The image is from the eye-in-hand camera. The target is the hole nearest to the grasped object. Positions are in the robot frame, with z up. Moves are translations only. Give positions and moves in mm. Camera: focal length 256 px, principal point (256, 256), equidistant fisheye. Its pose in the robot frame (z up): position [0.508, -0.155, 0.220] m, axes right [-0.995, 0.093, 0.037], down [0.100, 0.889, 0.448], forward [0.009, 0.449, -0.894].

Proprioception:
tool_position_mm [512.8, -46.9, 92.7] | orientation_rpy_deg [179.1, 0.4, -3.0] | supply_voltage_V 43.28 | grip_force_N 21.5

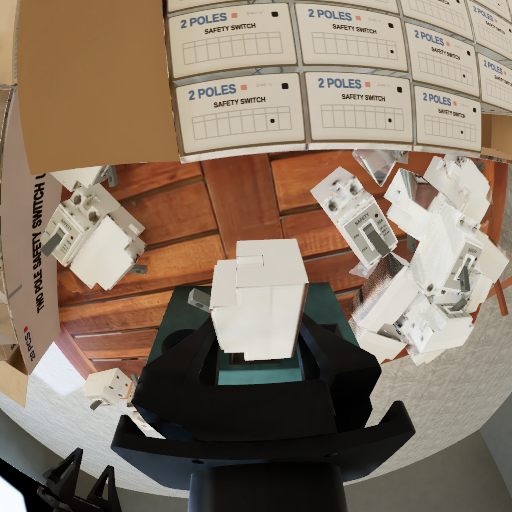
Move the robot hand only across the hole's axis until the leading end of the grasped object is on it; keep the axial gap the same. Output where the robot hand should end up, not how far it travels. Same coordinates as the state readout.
[522.3, -47.7, 89.8]
